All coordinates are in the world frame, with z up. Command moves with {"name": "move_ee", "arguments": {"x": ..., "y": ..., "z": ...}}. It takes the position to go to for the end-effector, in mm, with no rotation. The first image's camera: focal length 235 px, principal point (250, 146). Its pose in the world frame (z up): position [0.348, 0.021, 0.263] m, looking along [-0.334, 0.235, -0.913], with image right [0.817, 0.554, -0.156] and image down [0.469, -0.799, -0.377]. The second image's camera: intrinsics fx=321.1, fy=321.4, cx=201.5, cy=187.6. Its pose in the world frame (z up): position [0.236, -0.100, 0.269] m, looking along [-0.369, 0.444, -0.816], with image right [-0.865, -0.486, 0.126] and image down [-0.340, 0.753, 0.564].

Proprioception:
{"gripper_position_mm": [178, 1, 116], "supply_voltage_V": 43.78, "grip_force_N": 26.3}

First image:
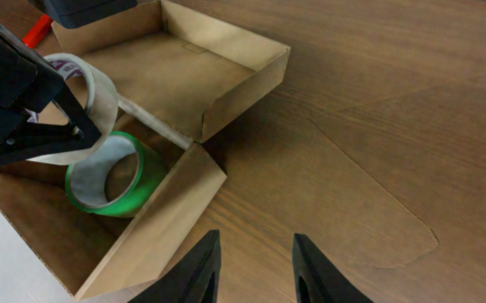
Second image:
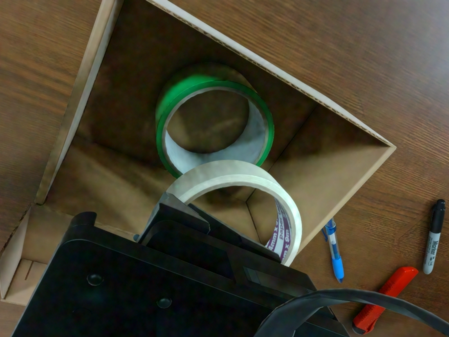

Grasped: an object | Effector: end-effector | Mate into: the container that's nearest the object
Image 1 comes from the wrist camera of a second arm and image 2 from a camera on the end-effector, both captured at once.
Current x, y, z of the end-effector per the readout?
[178, 1, 116]
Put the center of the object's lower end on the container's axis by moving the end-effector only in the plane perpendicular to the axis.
{"name": "move_ee", "arguments": {"x": 195, "y": -27, "z": 116}}
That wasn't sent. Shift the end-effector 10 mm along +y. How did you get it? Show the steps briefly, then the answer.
Now at [178, 1, 116]
Move by [0, 10, 0]
x: 178 + 0 = 178
y: 1 + 10 = 11
z: 116 + 0 = 116
Final answer: {"name": "move_ee", "arguments": {"x": 178, "y": 11, "z": 116}}
